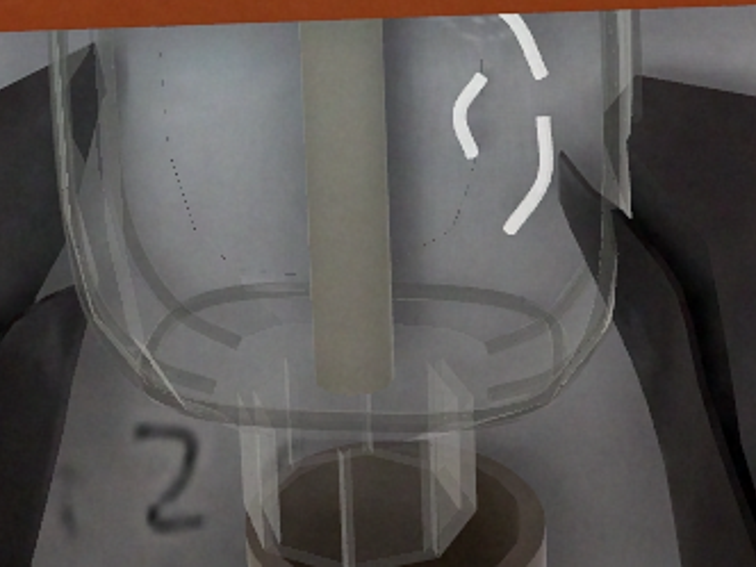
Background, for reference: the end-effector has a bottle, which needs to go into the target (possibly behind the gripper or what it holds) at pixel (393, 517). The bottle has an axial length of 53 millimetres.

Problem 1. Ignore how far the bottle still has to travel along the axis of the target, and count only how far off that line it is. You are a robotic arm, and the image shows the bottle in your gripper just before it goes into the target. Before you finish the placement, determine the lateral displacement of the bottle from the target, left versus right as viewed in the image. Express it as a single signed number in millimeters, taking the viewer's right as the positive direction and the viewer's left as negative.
-2.9 mm
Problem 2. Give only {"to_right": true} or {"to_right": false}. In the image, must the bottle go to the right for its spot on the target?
{"to_right": true}
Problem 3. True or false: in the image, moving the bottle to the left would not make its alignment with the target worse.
False
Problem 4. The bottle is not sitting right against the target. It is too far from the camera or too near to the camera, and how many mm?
Too far from the camera, by 1.6 mm.
